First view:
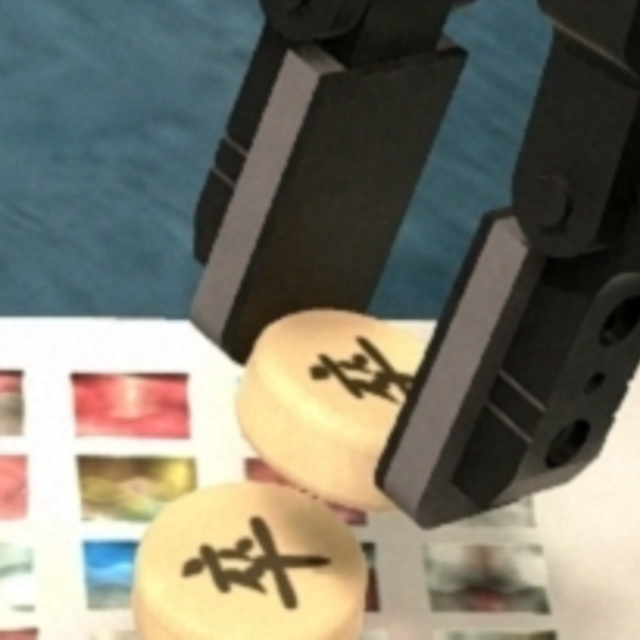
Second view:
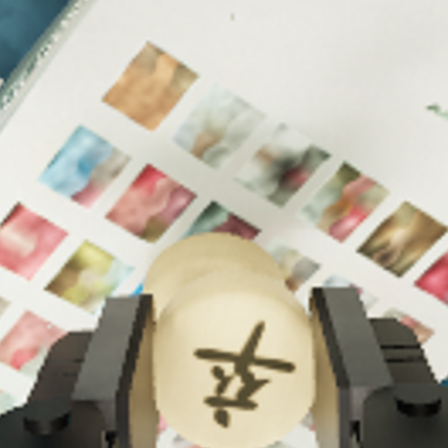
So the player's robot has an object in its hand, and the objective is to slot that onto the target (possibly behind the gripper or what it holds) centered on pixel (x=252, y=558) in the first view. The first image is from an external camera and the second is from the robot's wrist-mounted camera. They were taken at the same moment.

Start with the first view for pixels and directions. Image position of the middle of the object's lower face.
(341, 447)
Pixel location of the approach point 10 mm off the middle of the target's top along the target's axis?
(259, 494)
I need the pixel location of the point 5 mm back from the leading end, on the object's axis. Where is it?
(357, 410)
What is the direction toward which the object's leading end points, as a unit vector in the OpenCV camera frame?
[-0.36, 0.82, 0.44]
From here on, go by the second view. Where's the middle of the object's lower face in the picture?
(233, 347)
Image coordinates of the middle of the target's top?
(213, 323)
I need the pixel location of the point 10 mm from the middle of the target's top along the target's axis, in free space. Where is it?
(212, 364)
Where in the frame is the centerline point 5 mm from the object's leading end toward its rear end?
(234, 360)
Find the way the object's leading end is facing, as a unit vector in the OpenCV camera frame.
[-0.04, -0.13, 0.99]
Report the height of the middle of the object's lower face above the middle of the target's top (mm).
15
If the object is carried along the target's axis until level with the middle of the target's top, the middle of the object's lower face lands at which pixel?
(233, 284)
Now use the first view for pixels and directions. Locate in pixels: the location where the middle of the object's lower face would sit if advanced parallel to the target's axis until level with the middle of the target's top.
(330, 544)
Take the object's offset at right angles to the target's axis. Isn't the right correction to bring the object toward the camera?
Yes
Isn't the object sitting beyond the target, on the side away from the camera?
Yes
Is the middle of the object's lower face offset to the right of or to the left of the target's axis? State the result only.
Right
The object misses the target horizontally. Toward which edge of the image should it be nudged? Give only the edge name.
left
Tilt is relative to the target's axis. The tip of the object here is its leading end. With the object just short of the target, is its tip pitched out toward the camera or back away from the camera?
Out toward the camera
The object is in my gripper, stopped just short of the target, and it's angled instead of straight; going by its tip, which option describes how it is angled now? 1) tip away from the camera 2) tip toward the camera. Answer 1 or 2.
2
